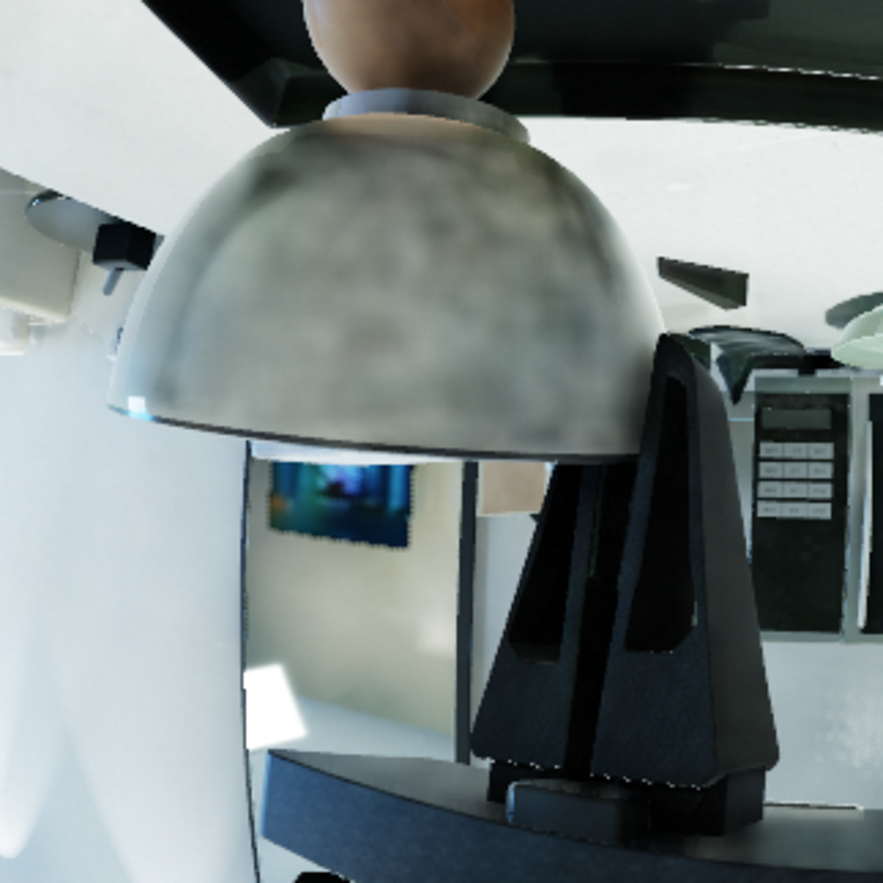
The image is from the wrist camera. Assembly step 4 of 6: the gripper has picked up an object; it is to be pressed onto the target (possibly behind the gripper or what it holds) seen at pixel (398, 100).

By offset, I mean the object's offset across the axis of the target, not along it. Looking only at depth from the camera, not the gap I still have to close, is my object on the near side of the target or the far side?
It's on the far side.
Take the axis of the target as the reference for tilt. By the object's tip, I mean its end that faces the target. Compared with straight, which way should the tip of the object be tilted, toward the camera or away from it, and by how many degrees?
Away from the camera, 6°
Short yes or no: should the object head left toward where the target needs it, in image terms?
Yes
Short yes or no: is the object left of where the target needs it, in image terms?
No
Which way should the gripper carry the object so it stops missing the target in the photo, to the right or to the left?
It should carry it to the left.
